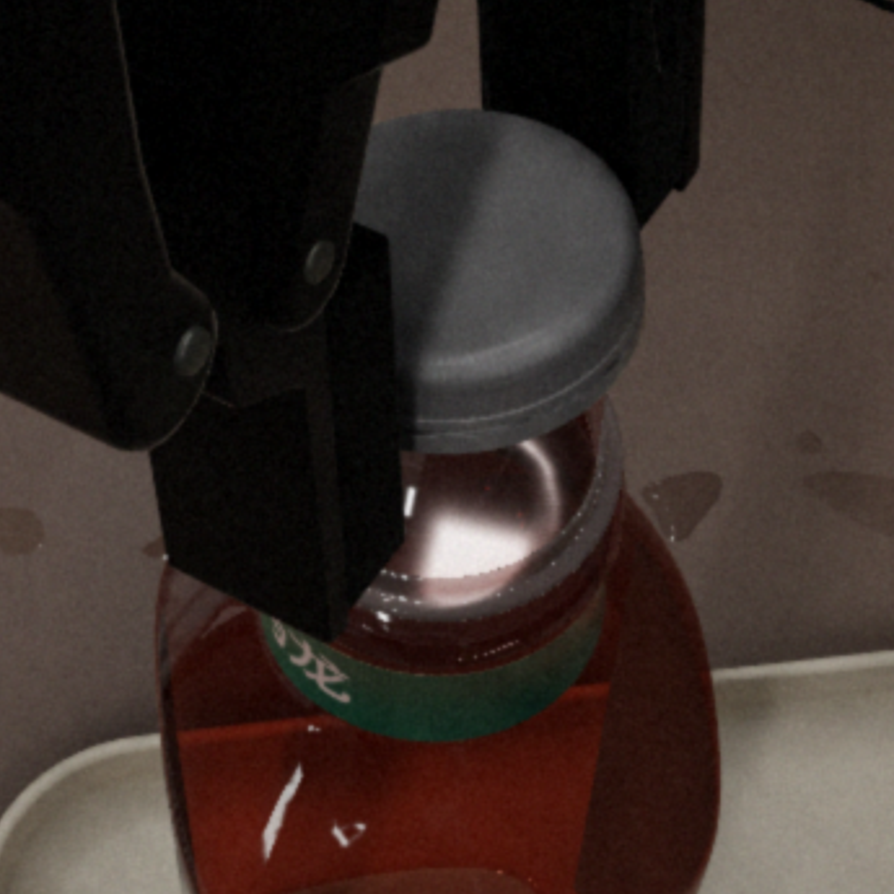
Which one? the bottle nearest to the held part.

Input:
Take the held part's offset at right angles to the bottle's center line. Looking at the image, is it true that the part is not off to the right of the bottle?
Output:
No
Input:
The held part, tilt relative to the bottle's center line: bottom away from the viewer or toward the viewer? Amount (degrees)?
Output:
10° toward
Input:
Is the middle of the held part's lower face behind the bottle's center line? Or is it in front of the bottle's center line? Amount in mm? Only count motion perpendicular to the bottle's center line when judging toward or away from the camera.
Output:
5.8 mm behind
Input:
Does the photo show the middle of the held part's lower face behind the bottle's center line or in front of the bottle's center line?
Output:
behind
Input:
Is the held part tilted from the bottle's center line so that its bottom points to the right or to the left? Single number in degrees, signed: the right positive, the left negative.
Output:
5
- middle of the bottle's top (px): (441, 386)
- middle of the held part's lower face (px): (455, 309)
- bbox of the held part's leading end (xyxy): [269, 173, 644, 455]
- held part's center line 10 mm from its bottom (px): (450, 244)
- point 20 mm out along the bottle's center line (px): (446, 287)
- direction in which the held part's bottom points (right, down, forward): [0.11, 0.59, 0.80]
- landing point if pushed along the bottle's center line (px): (453, 341)
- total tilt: 11°
